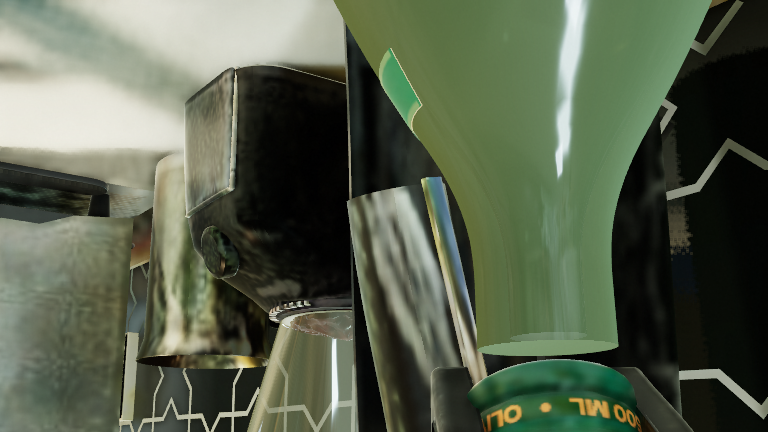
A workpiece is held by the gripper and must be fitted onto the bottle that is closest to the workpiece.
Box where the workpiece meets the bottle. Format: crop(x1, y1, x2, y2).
crop(420, 172, 680, 432)
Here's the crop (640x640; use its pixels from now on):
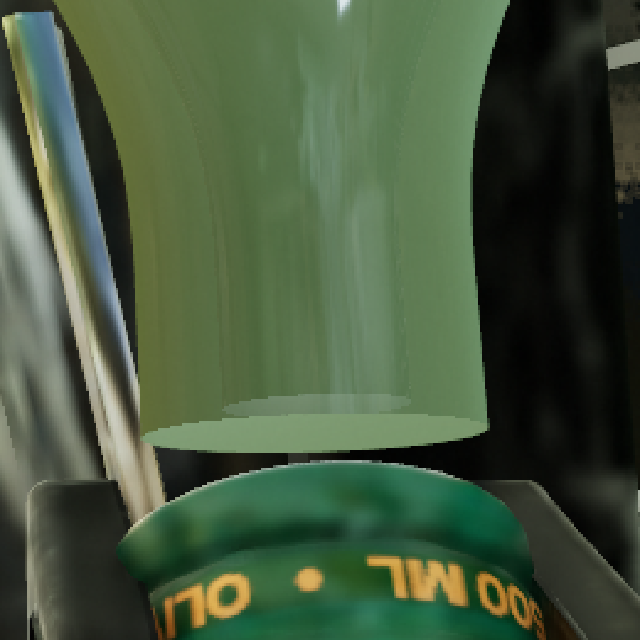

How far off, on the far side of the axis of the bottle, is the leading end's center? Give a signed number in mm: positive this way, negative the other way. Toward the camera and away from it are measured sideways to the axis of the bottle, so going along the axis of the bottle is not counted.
5.0

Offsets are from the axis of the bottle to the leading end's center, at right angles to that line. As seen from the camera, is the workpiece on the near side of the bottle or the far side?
far

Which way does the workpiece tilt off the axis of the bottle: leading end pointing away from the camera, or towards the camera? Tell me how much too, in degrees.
22° away

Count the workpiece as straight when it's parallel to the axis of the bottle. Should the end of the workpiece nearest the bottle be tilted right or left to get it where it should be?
right
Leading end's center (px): x=312, y=551
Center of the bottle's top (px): x=312, y=434
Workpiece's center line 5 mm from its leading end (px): x=321, y=613
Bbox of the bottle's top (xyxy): [140, 413, 487, 452]
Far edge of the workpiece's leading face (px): x=323, y=634
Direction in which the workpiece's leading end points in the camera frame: [-0.01, -0.79, 0.62]
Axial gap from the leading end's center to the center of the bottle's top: 8.2 mm
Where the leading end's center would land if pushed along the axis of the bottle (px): x=305, y=442
